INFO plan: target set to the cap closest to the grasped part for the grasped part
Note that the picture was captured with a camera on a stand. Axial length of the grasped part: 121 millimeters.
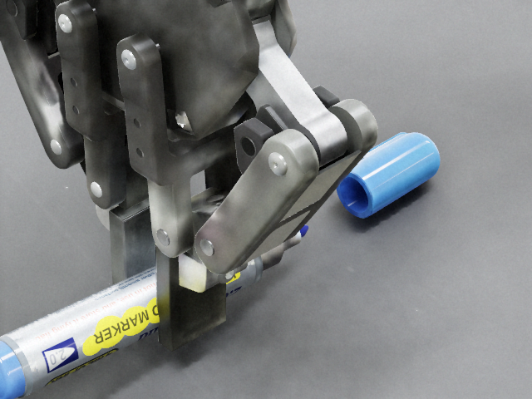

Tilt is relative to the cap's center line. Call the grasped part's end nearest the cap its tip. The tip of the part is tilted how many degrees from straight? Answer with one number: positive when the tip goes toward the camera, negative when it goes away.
-4°
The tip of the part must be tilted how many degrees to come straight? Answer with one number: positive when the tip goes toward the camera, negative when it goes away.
+4°
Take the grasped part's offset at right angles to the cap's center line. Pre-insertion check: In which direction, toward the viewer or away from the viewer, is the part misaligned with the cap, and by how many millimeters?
Toward the viewer, 4.3 mm
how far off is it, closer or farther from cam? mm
closer, 4.3 mm
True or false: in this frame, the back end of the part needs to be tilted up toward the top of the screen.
False
